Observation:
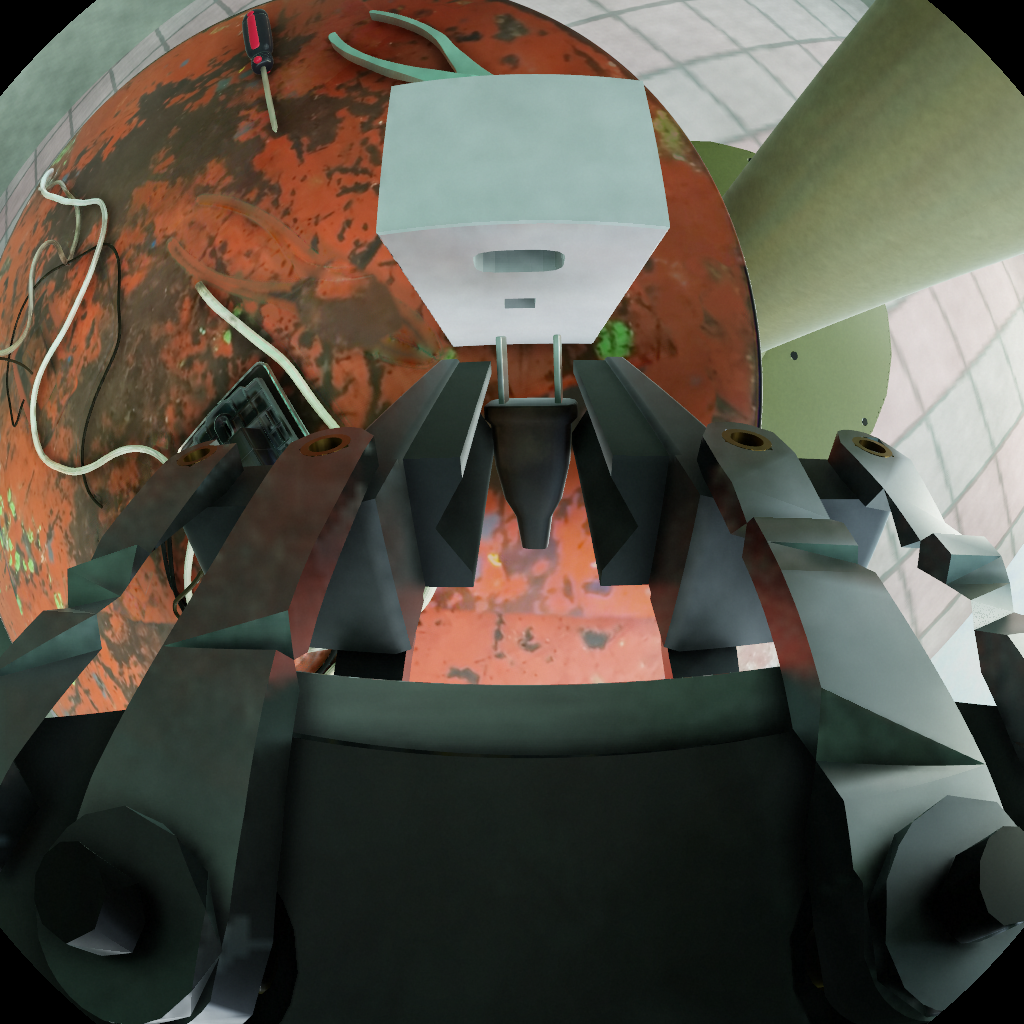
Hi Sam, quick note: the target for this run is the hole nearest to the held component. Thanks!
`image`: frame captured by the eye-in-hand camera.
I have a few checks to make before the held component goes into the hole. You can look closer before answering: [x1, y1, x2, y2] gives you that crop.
[260, 210, 810, 760]
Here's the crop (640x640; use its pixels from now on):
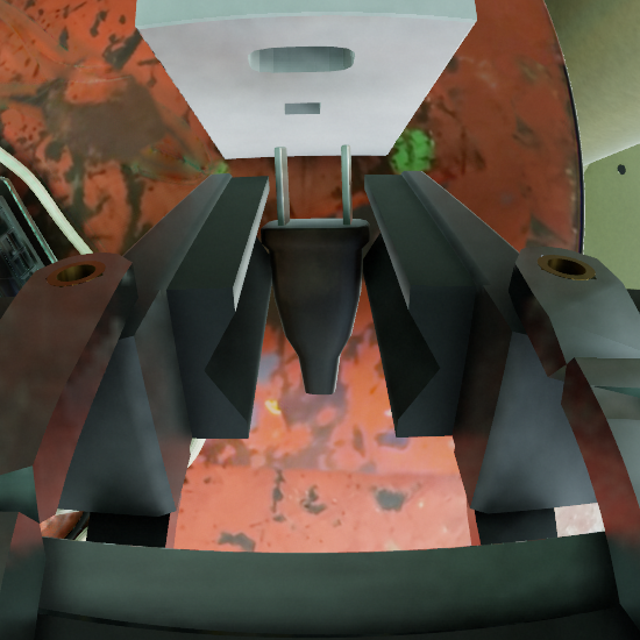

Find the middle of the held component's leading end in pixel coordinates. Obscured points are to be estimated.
(312, 145)

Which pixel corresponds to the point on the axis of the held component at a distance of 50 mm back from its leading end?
(320, 373)

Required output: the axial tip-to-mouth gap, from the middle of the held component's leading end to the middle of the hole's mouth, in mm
21.0 mm

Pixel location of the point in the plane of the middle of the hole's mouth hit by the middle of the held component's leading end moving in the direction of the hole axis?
(309, 51)

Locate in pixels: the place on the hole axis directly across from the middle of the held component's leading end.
(304, 150)

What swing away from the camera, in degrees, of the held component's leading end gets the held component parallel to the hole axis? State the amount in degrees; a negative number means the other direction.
15

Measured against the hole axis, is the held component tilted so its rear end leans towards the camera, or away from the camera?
Away

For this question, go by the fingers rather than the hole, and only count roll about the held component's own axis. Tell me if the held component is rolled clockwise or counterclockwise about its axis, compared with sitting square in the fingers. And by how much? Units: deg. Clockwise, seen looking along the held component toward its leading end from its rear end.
Counterclockwise, 8 degrees

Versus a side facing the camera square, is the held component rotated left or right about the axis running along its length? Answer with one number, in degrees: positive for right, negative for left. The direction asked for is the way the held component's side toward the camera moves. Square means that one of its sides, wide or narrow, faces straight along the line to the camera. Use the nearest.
-8

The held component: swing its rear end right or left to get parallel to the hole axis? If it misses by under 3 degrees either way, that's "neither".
neither

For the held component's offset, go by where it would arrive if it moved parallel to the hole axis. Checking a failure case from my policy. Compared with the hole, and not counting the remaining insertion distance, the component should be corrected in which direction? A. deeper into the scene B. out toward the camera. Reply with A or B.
A

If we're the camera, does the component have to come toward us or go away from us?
away from us
